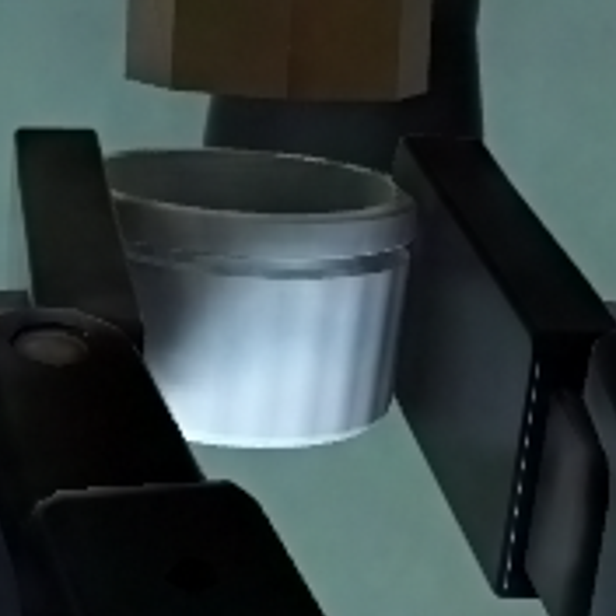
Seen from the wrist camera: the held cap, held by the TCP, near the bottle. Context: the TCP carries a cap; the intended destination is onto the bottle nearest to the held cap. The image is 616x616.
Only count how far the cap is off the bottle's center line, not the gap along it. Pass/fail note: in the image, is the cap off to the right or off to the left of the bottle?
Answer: Off to the left
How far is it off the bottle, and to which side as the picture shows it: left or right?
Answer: 2.5 mm to the left
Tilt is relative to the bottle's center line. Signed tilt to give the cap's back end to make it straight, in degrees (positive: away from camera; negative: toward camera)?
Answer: -3°
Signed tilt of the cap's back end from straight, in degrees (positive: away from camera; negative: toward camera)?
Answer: +3°
